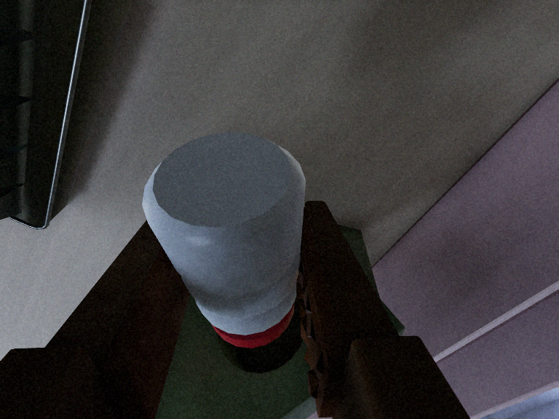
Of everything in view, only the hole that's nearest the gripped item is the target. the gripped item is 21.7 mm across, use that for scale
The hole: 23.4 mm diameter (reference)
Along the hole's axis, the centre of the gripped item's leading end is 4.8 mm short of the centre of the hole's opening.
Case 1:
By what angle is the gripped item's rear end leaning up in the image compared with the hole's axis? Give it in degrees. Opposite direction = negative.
2
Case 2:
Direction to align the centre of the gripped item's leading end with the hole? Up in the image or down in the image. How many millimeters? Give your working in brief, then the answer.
Leading end at (252, 303), hole at (261, 320)
Gap along the axis ≈ 4.8 mm
Pushed straight in, it lands at (257, 310)
Its miss has a component of 10.5 px up in the image
Scale that way ≈ 3.93 px/mm
Offset = 10.5 / 3.93 = 2.7 mm
=> Down, 2.7 mm
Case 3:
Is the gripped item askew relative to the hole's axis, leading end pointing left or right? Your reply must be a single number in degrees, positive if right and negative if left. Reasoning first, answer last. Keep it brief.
Leading end at (252, 303)
30 mm back along its center line: (236, 234)
If it were straight, that would be at (201, 240)
The difference has a component of 34.0 px right
At about 5.62 px/mm, that's 34.0 / 5.62 = 6.0 mm
Its rear end leans asin(6.0 / 30) = 12° that way, so its leading end points left
=> -12
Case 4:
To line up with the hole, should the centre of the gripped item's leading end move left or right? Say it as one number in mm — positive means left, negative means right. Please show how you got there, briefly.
Leading end at (252, 303), hole at (261, 320)
Gap along the axis ≈ 4.8 mm
Pushed straight in, it lands at (257, 310)
Its miss has a component of 3.9 px left
Scale that way ≈ 3.75 px/mm
Offset = 3.9 / 3.75 = 1.0 mm
=> -1.0
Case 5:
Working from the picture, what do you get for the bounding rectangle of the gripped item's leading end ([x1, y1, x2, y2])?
[209, 266, 294, 349]
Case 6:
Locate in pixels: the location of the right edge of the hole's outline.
(307, 317)
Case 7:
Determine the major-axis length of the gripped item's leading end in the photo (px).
86 px
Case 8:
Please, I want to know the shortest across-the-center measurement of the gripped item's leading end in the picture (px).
80 px
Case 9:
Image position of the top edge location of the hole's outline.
(262, 277)
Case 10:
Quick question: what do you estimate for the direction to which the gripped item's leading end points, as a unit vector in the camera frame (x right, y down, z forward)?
[0.02, 0.64, 0.76]
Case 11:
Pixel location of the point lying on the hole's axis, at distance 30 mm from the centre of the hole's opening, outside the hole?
(215, 267)
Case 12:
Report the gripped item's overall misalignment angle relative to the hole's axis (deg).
12 degrees
